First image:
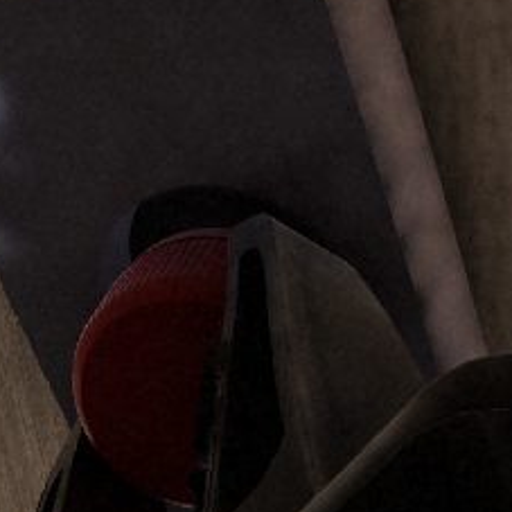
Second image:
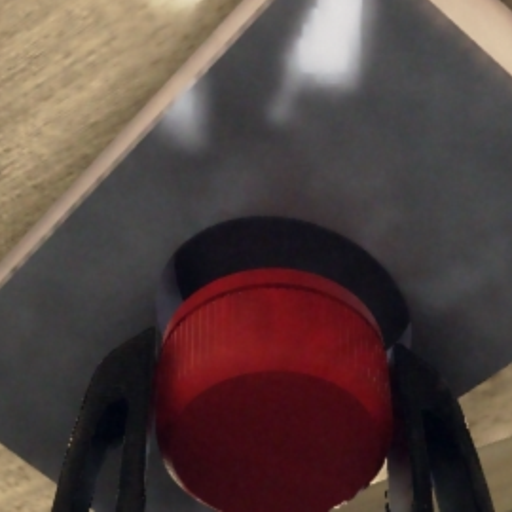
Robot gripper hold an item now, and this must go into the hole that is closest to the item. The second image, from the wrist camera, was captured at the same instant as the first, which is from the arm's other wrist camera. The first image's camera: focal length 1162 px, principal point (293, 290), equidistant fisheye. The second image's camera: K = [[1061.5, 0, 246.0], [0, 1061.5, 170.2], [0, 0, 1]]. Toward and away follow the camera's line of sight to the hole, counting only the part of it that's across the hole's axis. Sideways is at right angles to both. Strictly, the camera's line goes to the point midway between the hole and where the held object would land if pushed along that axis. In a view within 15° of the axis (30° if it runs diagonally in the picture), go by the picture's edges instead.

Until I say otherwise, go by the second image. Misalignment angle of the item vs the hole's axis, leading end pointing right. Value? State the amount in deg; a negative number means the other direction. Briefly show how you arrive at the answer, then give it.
Leading end at (272, 357)
10 mm back along its center line: (273, 409)
If it were straight, that would be at (258, 408)
The difference has a component of 15.3 px right
At about 7.74 px/mm, that's 15.3 / 7.74 = 2.0 mm
Its back end leans asin(2.0 / 10) = 12° that way, so its leading end points left
So: -12

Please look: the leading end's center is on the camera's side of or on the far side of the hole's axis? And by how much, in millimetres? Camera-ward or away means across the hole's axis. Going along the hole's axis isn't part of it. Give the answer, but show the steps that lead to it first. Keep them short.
The second image: leading end at (272, 357), hole at (280, 324)
The first image: leading end at (225, 343), hole at (227, 313)
Let g be the gap along the axis, d the offset away from the second image's camera, and s the offset to the right in the second image
s ≈ 0.1 mm
In the second image it looks 4.6 mm out along the axis: 0.65 g + 0.76 d = 4.6
In the first image it looks 1.8 mm across the axis (right is positive): 0.97 d + 0.26 s = 1.8
Solving: g = 4.9 mm, d = 1.8 mm
So: Far side, 1.8 mm
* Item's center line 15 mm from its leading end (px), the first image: (194, 399)
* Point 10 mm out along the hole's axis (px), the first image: (199, 356)
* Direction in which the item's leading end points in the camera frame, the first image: [0.18, -0.38, 0.91]
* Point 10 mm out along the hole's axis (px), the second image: (267, 372)
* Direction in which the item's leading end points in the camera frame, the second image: [0.01, -0.52, 0.85]
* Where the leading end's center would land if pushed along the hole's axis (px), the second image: (279, 334)
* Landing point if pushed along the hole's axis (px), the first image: (238, 322)

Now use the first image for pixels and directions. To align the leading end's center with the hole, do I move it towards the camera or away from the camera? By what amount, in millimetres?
Towards, 0.3 mm
